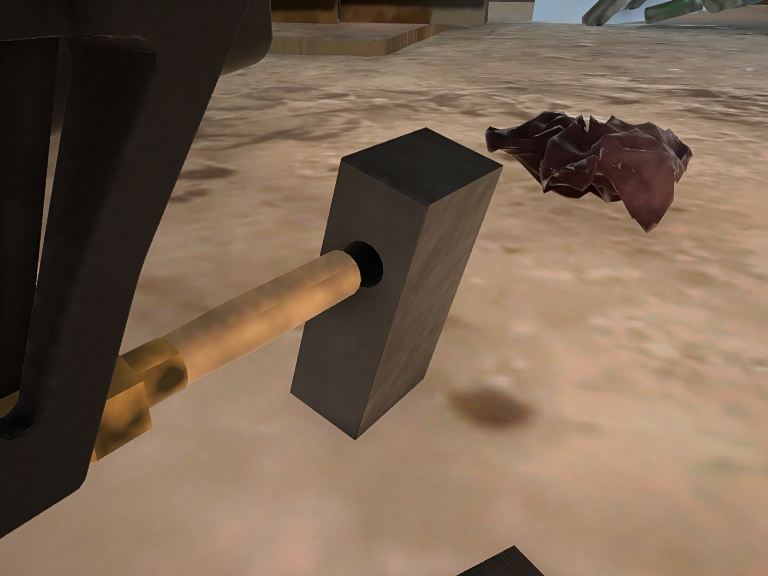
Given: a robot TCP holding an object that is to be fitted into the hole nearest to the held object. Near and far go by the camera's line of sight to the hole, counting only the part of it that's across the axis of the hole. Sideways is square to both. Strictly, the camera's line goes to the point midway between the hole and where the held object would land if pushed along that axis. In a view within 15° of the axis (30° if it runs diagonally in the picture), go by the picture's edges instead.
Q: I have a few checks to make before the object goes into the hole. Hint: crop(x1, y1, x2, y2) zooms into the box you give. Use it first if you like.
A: crop(210, 170, 430, 390)
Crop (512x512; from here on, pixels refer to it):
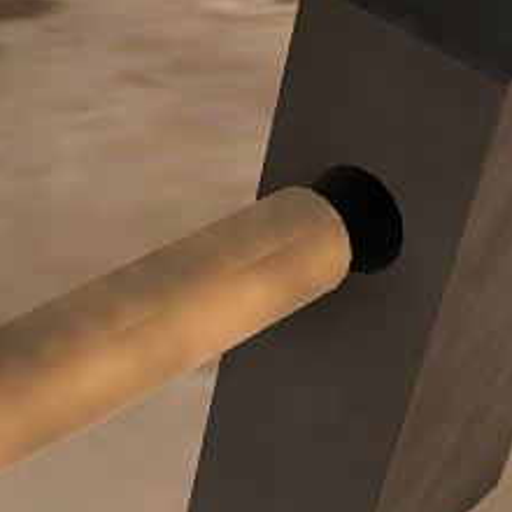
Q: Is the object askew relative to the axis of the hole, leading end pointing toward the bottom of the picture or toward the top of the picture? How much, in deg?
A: Down, 1°
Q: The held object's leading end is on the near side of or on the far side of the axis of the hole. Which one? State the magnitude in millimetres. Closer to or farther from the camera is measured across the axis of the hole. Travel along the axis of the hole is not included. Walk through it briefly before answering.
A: Leading end at [306, 239], hole at [355, 219]
Gap along the axis ≈ 9.1 mm
Pushed straight in, it lands at [361, 208]
Its miss has a component of 10.7 px to the near side
Scale that way ≈ 7.32 px/mm
Offset = 10.7 / 7.32 = 1.5 mm
So: Near side, 1.5 mm
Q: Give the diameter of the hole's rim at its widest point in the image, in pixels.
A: 118 px
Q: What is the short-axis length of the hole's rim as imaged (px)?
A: 86 px
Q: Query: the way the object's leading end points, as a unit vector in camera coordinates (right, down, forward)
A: [0.58, -0.35, 0.74]
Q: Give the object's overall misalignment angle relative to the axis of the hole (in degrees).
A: 1°
